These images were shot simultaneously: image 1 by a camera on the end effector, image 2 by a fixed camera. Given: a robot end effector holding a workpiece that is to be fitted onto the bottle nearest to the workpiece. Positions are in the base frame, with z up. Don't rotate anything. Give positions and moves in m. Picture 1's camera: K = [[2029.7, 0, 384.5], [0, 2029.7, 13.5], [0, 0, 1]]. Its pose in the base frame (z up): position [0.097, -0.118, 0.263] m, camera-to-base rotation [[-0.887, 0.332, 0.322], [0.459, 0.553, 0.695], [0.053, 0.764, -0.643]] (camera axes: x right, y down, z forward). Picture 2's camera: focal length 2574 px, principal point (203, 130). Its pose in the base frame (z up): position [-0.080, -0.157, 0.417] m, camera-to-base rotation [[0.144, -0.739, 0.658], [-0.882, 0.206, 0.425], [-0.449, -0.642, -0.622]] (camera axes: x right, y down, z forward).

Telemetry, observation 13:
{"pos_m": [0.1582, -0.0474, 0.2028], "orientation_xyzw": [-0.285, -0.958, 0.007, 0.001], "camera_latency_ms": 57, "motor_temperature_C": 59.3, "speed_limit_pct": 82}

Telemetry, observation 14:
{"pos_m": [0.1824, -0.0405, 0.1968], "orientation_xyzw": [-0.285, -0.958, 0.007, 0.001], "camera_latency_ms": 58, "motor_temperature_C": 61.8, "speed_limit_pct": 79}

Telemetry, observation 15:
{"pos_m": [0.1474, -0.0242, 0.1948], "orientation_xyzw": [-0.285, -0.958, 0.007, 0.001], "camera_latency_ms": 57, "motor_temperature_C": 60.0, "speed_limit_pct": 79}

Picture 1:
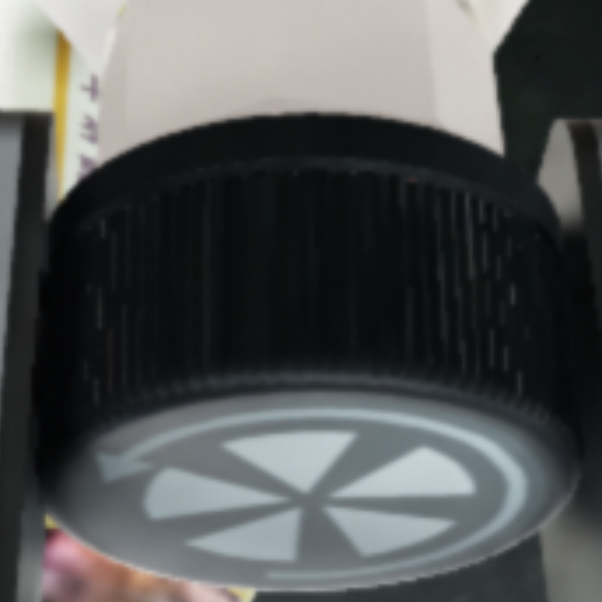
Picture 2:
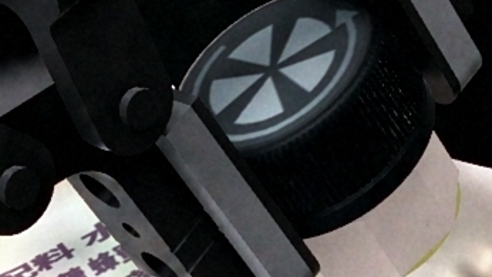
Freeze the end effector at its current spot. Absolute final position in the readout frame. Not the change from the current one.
[0.1474, -0.0242, 0.1948]
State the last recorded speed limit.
79%
